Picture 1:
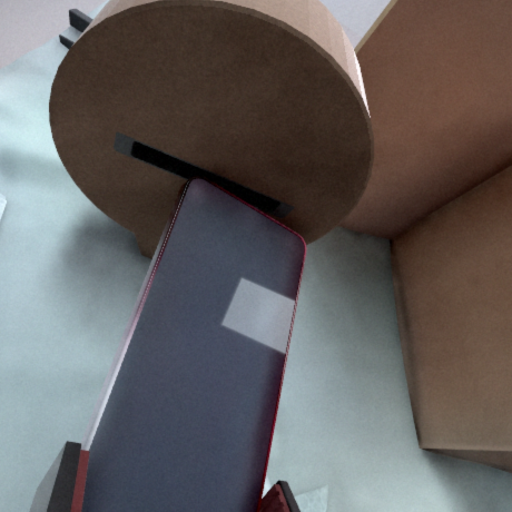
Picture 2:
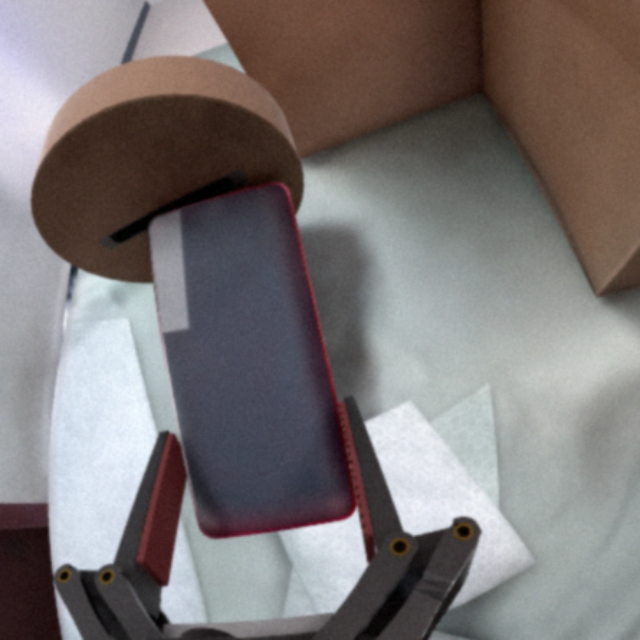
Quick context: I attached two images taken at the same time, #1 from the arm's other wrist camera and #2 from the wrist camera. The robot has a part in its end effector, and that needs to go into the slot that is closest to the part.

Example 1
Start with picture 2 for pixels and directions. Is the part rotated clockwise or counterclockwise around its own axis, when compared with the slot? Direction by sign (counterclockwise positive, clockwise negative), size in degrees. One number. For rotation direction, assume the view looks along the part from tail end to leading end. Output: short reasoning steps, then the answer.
Across its leading end, its midline runs from [154, 219] to [280, 184]
Matched to the slot, that would run from [160, 223] to [277, 178]
So it's rolled about 11° clockwise
=> -11
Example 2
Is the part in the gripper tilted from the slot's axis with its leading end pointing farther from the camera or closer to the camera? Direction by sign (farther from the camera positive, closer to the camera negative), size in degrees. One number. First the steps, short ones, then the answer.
If it were straight, the part would be seen about 47° from end-on
It's seen about 59° from end-on
Its tail end leans 59 - 47 = 12° farther from the camera, so its leading end points closer to the camera
=> -12
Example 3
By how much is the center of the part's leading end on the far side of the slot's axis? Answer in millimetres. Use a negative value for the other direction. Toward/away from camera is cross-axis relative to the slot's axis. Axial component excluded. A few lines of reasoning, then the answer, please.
Picture 2: leading end at [215, 200], slot at [168, 211]
Picture 1: leading end at [251, 210], slot at [208, 180]
Let g be the gap along the axis, d the offset away from picture 2's camera, and s the offset to the right in picture 2
s ≈ 25.9 mm
In picture 2 it looks -3.9 mm out along the axis: 0.74 g + 0.67 d - 0.05 s = -3.9
In picture 1 it looks 24.9 mm across the axis (right is positive): -0.64 d + 0.77 s = 24.9
Solving: g = 3.5 mm, d = -7.7 mm
=> -7.7
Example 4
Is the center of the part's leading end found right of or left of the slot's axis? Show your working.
Leading end at [215, 200], slot at [168, 211]
Gap along the axis ≈ 3.8 mm
Pushed straight in, it lands at [214, 195]
Its miss has a component of 47.8 px right
Scale that way ≈ 1.85 px/mm
Offset = 47.8 / 1.85 = 25.8 mm
=> right
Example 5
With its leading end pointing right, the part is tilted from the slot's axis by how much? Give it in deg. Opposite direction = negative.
-2
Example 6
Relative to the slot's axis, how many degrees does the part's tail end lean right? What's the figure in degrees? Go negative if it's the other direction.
2
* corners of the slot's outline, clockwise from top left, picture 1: [133, 140], [281, 202], [271, 213], [129, 155]
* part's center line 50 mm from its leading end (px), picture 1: [226, 300]
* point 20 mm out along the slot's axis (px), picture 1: [202, 210]
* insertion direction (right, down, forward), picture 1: [0.12, -0.82, 0.56]
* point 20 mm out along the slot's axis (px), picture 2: [169, 239]
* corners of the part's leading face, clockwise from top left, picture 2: [151, 216], [279, 180], [281, 188], [158, 222]
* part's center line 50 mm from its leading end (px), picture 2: [230, 286]
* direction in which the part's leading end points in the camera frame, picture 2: [-0.20, -0.98, 0.07]
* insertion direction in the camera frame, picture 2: [-0.19, -0.94, 0.28]
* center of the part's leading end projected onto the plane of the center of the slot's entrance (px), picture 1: [251, 204]
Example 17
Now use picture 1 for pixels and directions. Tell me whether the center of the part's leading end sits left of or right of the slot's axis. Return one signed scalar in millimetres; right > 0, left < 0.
23.7
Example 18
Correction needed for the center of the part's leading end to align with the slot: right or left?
left
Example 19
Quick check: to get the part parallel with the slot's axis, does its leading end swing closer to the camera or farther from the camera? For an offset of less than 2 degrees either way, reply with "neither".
farther
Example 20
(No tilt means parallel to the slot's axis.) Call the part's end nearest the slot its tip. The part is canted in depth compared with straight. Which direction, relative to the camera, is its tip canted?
Toward the camera
